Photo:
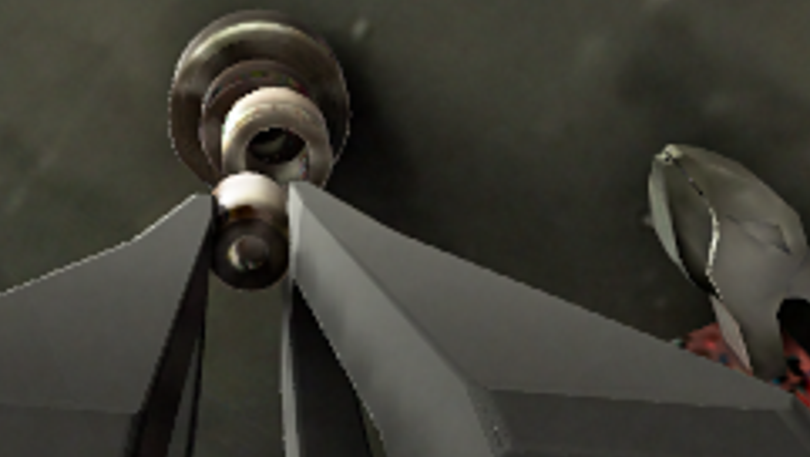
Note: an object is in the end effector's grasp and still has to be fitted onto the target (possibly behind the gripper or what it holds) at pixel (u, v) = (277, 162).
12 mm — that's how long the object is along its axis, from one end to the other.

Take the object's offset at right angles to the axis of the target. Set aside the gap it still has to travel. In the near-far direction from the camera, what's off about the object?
It's too far from the camera.
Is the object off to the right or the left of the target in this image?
The left
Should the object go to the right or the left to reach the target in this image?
The right
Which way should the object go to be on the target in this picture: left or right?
right
